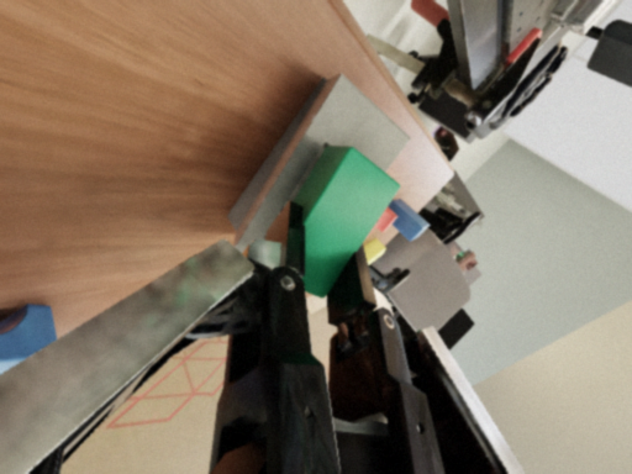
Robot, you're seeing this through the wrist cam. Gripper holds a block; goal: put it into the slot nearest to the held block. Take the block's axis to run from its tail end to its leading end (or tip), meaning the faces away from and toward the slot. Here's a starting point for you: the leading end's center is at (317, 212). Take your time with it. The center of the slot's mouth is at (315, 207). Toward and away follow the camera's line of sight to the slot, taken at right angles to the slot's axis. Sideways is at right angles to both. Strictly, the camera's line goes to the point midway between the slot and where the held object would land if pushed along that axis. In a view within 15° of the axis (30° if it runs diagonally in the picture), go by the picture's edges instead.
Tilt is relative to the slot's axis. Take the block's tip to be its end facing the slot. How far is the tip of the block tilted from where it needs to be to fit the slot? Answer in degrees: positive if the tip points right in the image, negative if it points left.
-7.3°
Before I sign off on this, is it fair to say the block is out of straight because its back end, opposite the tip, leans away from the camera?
No
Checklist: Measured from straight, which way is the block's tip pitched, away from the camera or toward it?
The tip is pitched 2.8° away from the camera.
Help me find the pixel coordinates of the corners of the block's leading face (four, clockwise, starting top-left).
(327, 144), (369, 176), (308, 270), (263, 249)
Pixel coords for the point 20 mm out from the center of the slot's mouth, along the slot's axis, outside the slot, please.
(322, 222)
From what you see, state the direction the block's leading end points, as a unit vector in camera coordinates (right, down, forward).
[-0.27, -0.35, 0.89]
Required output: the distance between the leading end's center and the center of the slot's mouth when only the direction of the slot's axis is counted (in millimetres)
7.4 mm
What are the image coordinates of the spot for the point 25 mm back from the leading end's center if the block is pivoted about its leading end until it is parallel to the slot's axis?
(328, 234)
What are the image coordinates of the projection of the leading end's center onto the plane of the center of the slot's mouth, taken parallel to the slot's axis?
(314, 207)
